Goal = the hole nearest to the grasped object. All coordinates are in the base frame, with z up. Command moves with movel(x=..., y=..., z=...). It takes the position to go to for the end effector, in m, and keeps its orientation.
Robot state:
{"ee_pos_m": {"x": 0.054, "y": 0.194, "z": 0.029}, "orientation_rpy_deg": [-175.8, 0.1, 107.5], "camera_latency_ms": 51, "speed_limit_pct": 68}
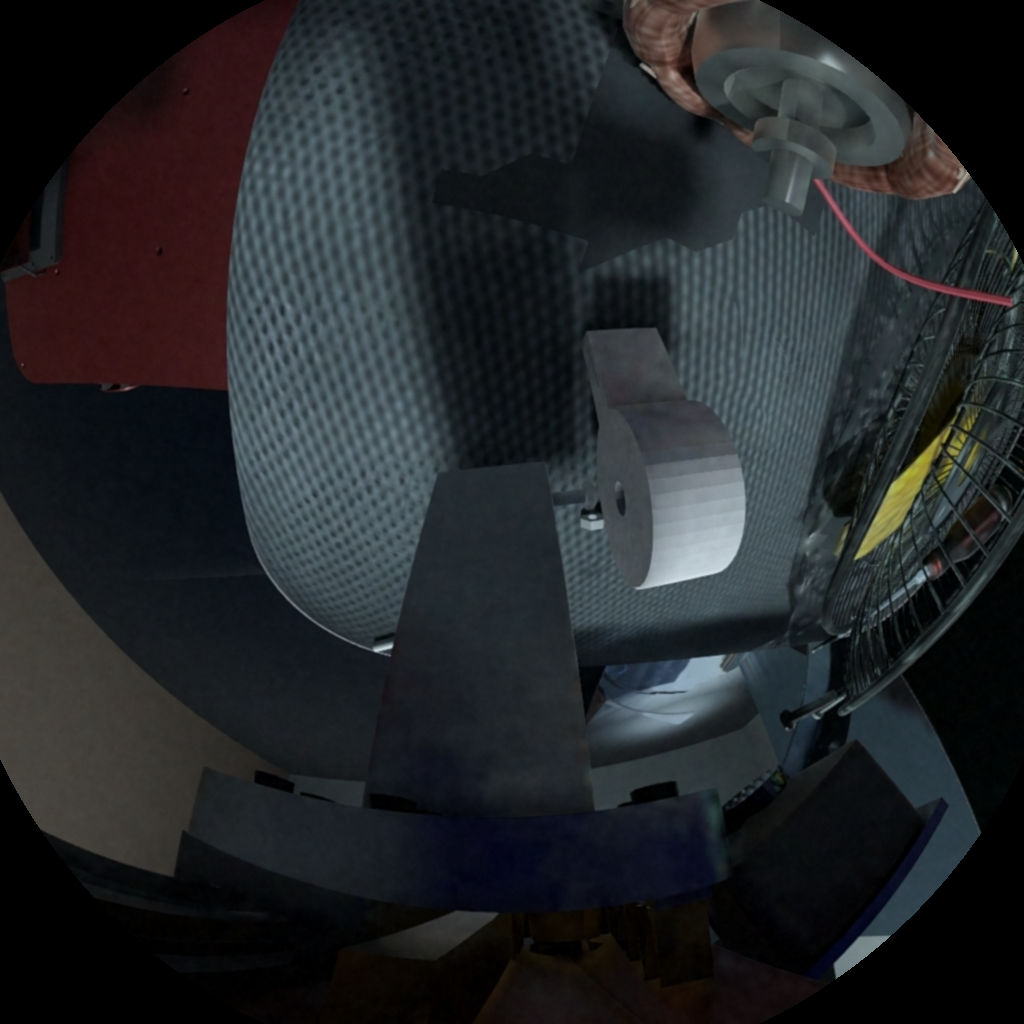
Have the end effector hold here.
movel(x=0.054, y=0.194, z=0.029)
